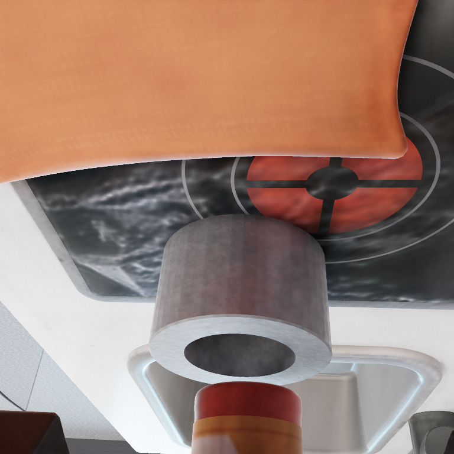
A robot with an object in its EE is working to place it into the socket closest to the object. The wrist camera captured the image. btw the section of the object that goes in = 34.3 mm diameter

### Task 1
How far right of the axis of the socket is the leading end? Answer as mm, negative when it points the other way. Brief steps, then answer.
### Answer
Leading end at (248,393), socket at (239,357)
Gap along the axis ≈ 10.7 mm
Pushed straight in, it lands at (249,361)
Its miss has a component of 10.2 px right
Scale that way ≈ 2.99 px/mm
Offset = 10.2 / 2.99 = 3.4 mm
=> 3.4

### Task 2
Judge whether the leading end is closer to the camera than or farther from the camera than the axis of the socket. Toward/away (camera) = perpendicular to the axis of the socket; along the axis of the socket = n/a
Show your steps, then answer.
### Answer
Leading end at (248,393), socket at (239,357)
Gap along the axis ≈ 10.7 mm
Pushed straight in, it lands at (249,361)
Its miss has a component of 4.2 px farther from the camera
Scale that way ≈ 1.13 px/mm
Offset = 4.2 / 1.13 = 3.7 mm
=> Farther

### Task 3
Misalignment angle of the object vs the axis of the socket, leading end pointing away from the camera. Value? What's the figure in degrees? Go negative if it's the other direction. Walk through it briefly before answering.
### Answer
If it were straight, the object would be seen about 72° from end-on
It's seen about 75° from end-on
Its tail end leans 75 - 72 = 3° farther from the camera, so its leading end points closer to the camera
=> -3

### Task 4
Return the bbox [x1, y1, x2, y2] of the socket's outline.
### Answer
[184, 333, 295, 377]

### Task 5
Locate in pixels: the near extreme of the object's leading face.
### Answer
(249,378)

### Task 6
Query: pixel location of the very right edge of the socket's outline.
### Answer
(295,360)

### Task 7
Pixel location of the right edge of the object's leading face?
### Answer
(300,396)

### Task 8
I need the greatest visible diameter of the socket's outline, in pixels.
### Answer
112 px

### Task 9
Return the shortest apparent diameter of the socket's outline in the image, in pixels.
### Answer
43 px

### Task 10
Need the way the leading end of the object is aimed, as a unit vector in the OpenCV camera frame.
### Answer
[0.05, -0.83, 0.56]

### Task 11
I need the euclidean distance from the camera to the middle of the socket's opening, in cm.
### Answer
16.6 cm

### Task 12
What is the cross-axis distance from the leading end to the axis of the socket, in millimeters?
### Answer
5.0 mm
